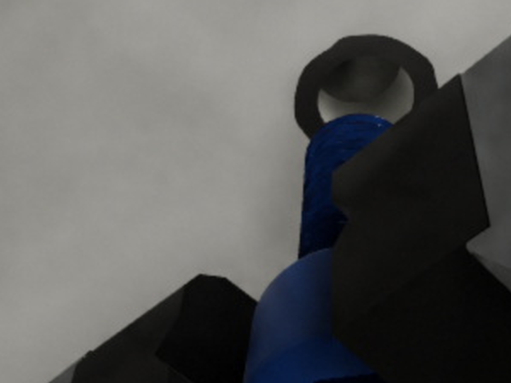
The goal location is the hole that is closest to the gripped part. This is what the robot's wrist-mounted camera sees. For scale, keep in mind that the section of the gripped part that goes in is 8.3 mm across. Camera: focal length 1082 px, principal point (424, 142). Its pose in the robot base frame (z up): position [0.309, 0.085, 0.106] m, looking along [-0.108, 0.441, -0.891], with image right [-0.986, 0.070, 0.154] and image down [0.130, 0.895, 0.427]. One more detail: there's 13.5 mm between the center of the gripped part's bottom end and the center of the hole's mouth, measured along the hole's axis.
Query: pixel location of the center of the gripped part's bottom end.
(358, 156)

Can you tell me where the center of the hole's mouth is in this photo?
(367, 101)

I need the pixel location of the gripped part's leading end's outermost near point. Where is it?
(346, 110)

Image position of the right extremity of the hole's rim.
(415, 89)

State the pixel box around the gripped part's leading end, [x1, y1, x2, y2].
[305, 110, 410, 200]

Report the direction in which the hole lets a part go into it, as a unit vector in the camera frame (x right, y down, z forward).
[-0.15, -0.43, 0.89]

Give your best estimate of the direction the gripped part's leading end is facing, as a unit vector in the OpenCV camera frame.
[-0.04, -0.50, 0.86]

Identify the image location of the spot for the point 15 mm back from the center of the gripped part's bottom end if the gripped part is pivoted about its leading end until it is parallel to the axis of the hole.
(381, 256)

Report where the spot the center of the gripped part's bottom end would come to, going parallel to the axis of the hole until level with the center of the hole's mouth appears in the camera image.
(343, 90)

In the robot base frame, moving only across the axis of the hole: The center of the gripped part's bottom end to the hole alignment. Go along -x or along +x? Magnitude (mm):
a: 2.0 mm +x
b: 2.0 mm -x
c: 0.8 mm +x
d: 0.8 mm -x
b

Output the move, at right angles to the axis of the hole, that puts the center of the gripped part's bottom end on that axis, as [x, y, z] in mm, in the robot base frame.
[-2.0, 1.3, 0.0]

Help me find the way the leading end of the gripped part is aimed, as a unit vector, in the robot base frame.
[-0.12, -0.07, -0.99]

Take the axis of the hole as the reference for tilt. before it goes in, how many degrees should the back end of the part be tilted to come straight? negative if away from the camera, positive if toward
+3°

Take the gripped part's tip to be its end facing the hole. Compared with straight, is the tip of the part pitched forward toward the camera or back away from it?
The tip is pitched forward toward the camera.

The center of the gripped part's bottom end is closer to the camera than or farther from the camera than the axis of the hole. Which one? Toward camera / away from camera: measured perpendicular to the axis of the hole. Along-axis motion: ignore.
Closer

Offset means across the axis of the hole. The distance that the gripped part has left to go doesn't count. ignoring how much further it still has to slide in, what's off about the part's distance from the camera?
it's too close

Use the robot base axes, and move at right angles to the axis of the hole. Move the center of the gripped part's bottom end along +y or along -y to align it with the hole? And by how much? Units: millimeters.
1.3 mm +y

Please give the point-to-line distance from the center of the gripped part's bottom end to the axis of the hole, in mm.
2.4
